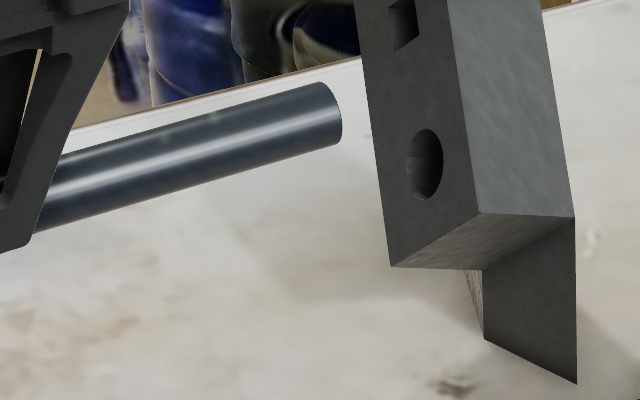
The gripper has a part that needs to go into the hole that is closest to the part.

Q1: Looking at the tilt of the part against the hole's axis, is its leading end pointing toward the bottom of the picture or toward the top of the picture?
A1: up

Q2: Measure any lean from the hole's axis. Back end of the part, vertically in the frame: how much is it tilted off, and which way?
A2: 18°, down

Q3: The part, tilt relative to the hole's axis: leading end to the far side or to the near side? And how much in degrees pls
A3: near side, 5°

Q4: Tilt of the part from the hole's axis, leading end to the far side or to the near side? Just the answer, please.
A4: near side

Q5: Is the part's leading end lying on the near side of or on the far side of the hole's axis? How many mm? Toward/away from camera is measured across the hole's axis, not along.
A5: far side, 1.3 mm

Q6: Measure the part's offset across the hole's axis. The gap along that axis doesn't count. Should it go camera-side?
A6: Yes.

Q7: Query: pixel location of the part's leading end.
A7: (327, 112)

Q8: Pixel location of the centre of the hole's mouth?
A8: (424, 164)

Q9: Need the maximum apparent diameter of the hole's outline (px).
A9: 71 px

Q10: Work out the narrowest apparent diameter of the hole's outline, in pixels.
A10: 38 px

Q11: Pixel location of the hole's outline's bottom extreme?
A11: (422, 200)

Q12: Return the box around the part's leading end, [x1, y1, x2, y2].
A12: [312, 81, 342, 144]

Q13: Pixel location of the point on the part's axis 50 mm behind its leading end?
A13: (155, 162)

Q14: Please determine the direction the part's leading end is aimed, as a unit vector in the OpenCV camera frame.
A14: [0.88, -0.27, 0.39]

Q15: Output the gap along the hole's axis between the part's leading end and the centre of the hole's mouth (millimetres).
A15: 30.3 mm

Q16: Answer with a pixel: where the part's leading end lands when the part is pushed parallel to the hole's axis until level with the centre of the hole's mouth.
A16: (424, 119)

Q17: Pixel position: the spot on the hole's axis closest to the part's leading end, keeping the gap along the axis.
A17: (326, 158)

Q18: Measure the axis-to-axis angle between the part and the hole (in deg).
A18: 19°
